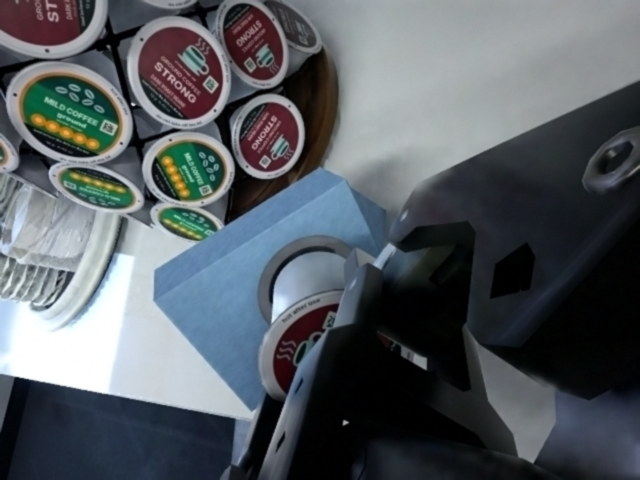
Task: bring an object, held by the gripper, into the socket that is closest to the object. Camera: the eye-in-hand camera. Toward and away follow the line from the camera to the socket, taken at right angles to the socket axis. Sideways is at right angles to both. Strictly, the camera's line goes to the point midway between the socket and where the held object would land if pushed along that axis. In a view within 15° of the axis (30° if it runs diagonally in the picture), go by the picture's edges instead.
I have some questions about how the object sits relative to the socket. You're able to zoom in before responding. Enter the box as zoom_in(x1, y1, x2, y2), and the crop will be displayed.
zoom_in(240, 190, 420, 370)
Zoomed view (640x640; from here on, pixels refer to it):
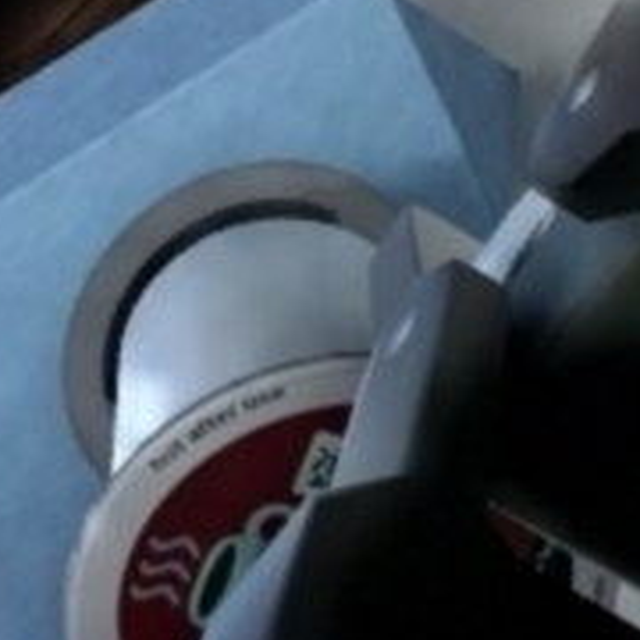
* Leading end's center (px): [274, 354]
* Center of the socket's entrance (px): [259, 351]
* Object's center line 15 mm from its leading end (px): [295, 424]
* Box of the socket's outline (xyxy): [102, 200, 405, 494]
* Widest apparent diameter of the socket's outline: 323 px
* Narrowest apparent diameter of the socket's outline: 273 px
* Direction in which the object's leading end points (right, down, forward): [-0.15, -0.38, 0.91]
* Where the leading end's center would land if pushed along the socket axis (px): [254, 329]
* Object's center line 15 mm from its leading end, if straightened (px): [323, 414]
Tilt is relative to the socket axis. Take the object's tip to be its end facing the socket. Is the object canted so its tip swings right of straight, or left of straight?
Right
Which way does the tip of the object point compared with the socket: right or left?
Right
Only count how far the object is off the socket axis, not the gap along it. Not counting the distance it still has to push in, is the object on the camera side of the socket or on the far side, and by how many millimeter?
On the camera side, 3 mm.
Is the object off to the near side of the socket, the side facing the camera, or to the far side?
near
